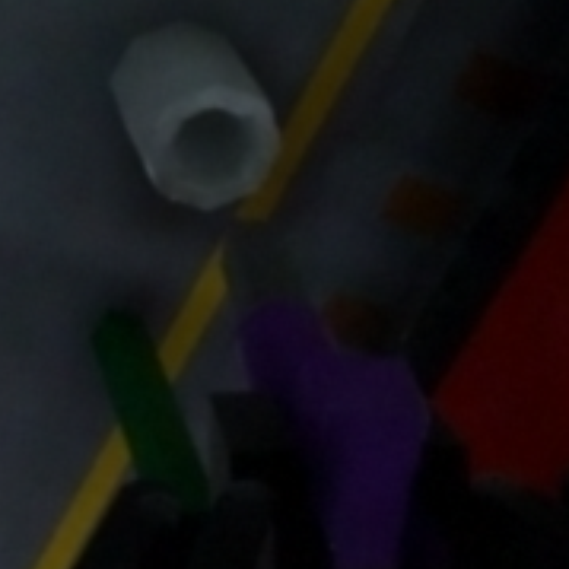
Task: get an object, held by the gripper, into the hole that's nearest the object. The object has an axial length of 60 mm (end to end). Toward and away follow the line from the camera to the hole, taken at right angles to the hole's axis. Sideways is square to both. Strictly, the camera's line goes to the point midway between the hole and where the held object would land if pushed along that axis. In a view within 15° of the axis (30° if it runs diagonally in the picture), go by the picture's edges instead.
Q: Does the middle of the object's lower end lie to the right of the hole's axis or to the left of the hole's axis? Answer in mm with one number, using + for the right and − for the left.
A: -2.1
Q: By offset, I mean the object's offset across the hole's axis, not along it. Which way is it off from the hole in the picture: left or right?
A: Left
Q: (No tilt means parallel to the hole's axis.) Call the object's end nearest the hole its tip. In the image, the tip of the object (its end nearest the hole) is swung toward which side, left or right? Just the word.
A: right
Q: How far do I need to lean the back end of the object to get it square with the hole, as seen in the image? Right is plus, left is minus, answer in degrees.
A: 6°
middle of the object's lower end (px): [246, 233]
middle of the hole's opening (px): [213, 148]
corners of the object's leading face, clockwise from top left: [227, 212], [272, 215], [265, 254], [220, 251]
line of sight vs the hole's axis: 35°
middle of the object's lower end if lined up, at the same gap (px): [260, 229]
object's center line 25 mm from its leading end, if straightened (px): [305, 338]
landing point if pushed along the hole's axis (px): [200, 152]
